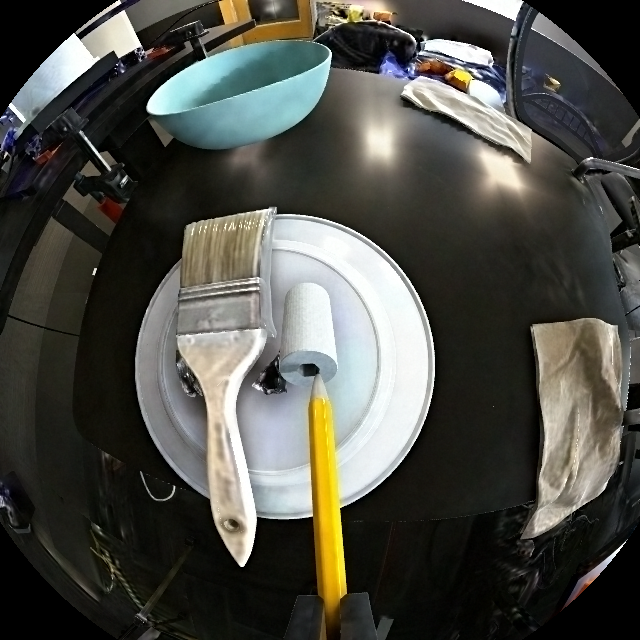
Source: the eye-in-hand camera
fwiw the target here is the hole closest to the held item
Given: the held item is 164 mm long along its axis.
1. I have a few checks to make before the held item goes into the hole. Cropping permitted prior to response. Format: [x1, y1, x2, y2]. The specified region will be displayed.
[240, 310, 360, 430]
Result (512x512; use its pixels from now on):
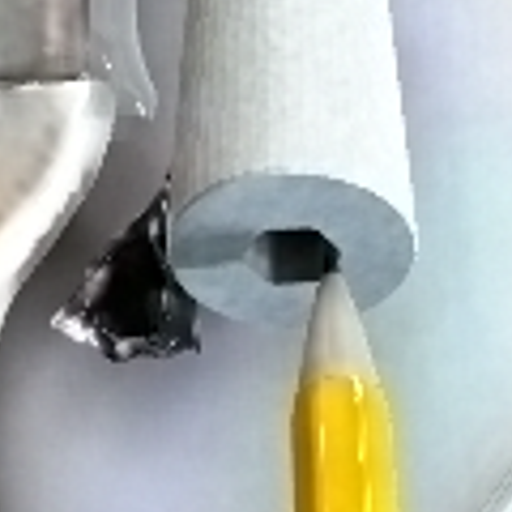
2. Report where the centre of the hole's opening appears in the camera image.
[291, 257]
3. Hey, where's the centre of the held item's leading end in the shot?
[329, 251]
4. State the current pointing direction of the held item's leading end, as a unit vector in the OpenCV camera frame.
[-0.06, -0.72, 0.69]
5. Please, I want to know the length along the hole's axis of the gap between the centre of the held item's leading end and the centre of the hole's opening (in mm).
0.9 mm
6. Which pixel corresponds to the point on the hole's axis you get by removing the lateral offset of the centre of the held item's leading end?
[291, 265]
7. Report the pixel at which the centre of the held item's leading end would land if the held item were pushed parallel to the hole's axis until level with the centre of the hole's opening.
[329, 242]
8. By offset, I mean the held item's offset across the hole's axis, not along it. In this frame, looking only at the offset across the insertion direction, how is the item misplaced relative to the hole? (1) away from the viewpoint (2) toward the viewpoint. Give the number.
2
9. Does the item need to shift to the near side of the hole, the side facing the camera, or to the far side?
far
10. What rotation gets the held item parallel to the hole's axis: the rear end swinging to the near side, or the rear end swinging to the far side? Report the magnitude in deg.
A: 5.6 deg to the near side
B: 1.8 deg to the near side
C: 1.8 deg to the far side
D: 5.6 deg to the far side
A
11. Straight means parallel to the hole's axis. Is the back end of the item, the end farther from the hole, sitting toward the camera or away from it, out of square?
Away from it
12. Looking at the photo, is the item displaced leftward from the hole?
No
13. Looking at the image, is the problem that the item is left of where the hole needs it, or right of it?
It's right of it.
